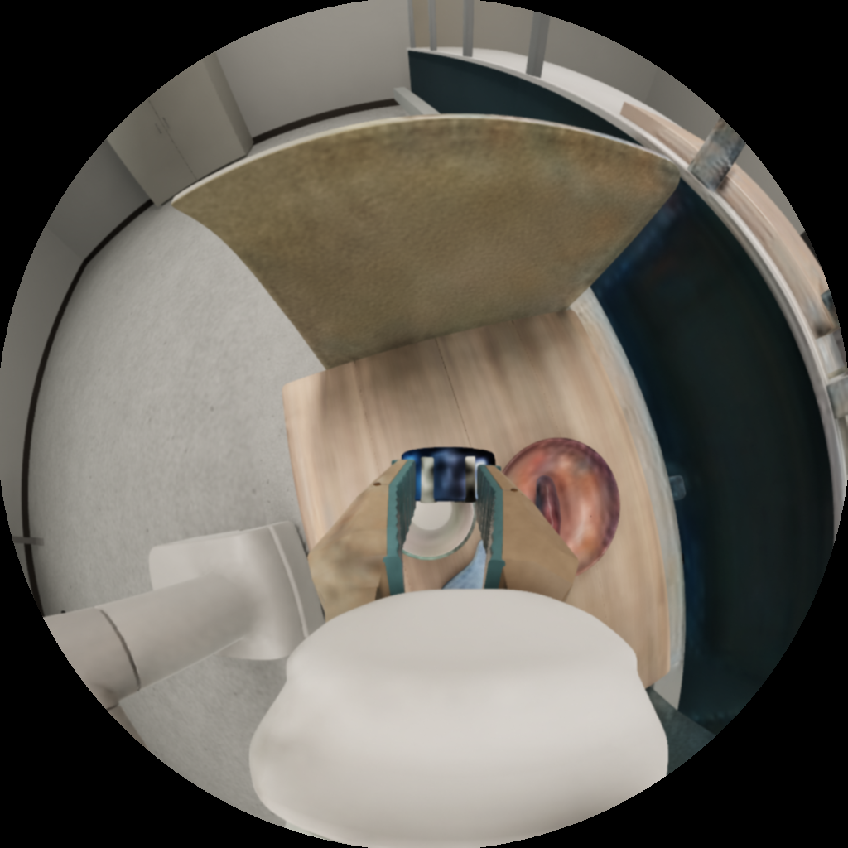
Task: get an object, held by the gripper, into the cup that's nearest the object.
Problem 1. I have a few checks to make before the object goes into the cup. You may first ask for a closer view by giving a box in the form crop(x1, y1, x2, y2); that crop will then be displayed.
crop(350, 340, 620, 610)
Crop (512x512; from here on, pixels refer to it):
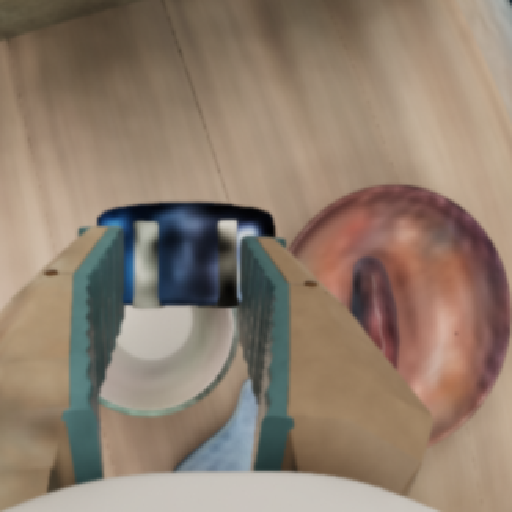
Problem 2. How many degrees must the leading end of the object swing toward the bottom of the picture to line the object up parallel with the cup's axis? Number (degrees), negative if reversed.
-1
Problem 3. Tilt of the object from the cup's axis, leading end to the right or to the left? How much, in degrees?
right, 1°
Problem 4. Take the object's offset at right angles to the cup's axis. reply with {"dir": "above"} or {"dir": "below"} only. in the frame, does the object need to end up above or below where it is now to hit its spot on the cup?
{"dir": "below"}
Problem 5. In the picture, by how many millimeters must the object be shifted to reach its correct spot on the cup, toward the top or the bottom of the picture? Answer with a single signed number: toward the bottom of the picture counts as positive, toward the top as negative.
+27.2 mm
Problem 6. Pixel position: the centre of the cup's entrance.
(147, 326)
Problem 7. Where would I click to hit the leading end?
(179, 277)
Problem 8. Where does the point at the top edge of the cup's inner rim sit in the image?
(147, 240)
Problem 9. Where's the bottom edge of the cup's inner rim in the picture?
(147, 412)
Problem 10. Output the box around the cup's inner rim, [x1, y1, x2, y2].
[60, 240, 233, 411]
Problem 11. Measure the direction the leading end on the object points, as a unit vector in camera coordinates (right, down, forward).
[0.06, 0.26, 0.96]
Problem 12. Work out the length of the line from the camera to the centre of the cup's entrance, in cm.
31.7 cm
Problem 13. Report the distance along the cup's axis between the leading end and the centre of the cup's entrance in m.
Can't tell exactly from nearly end-on: roughly 0.0050 to 0.0380 m. A side view would settle it.
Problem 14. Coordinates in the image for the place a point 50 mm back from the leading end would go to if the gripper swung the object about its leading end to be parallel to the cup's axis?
(183, 273)
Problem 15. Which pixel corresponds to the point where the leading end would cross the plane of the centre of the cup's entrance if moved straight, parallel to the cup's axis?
(179, 278)
